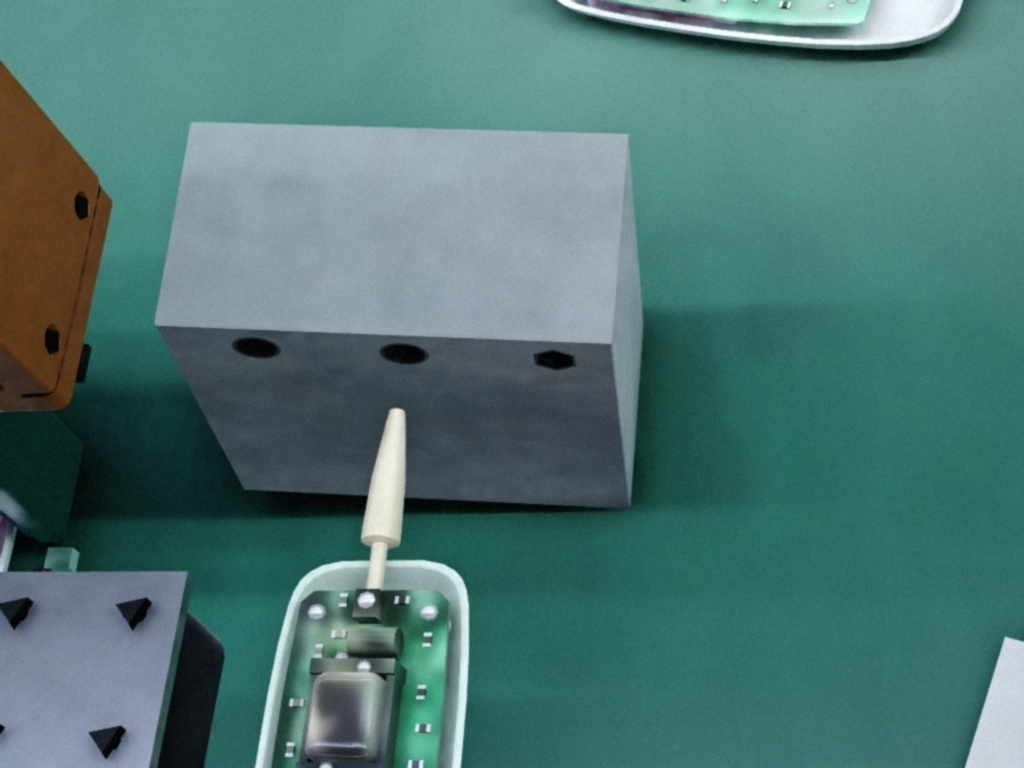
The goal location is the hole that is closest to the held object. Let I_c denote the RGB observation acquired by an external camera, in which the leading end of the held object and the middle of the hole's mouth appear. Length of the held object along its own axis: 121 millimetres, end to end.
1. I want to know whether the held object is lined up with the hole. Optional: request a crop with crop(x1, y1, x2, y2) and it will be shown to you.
crop(240, 280, 550, 590)
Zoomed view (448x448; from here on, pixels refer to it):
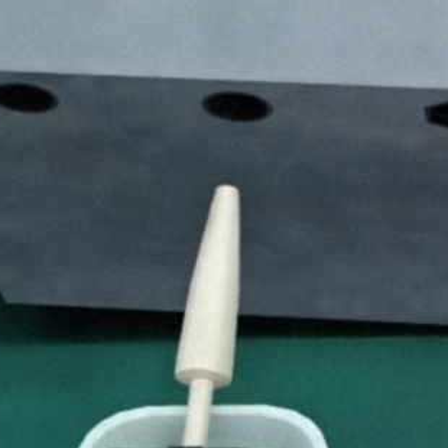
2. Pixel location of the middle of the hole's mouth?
(237, 107)
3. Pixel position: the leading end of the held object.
(227, 190)
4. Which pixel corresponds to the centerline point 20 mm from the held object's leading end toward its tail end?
(207, 343)
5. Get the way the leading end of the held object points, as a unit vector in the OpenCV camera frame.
[0.10, -0.90, 0.42]
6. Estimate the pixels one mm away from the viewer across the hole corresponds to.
3.5
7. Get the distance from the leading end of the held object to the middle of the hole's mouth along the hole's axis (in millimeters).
10.3
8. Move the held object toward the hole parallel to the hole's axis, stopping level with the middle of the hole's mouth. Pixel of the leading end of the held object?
(237, 113)
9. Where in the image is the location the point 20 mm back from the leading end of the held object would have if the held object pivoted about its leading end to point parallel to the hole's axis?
(208, 343)
